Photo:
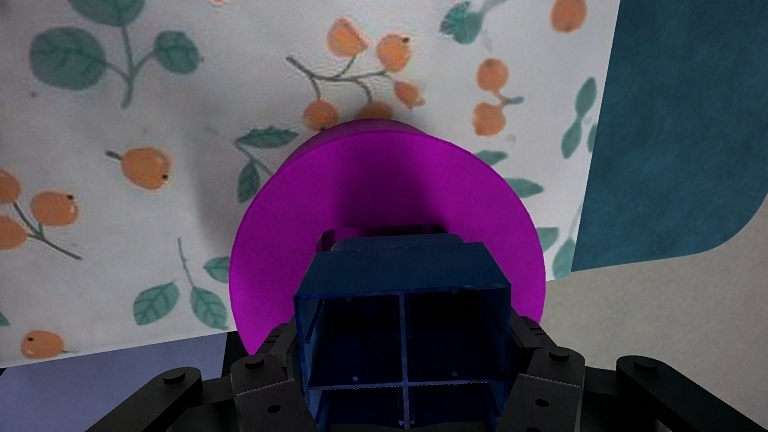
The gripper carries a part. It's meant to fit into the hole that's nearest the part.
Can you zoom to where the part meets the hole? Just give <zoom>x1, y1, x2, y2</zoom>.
<zoom>260, 142, 550, 432</zoom>
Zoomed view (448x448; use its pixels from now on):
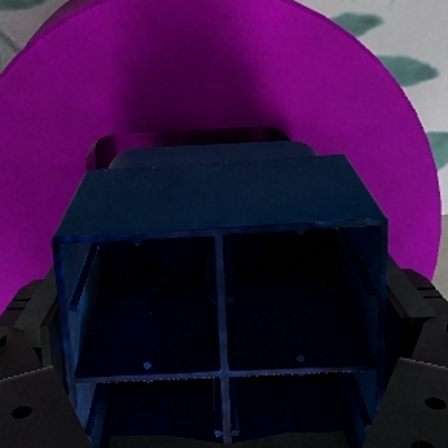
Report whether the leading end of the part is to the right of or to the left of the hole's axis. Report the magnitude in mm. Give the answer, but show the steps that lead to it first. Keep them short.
Leading end at (217, 243), hole at (194, 231)
Gap along the axis ≈ 8.2 mm
Pushed straight in, it lands at (217, 232)
Its miss has a component of 22.5 px to the right
Scale that way ≈ 3.44 px/mm
Offset = 22.5 / 3.44 = 6.5 mm
So: 6.5 mm right
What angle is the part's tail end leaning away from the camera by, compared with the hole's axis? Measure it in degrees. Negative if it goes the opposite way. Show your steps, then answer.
If it were straight, the part would be seen about 21° from end-on
It's seen about 27° from end-on
Its tail end leans 27 - 21 = 6° further from the camera, so its leading end points nearer to the camera
So: +6
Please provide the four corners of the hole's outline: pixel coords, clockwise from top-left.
(83, 136), (294, 124), (301, 322), (101, 331)
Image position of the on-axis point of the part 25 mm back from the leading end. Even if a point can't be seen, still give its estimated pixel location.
(220, 291)
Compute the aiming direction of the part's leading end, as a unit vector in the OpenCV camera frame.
[0.02, -0.27, 0.96]
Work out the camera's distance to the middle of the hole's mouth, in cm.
18.5 cm
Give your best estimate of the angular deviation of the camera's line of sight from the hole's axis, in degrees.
20
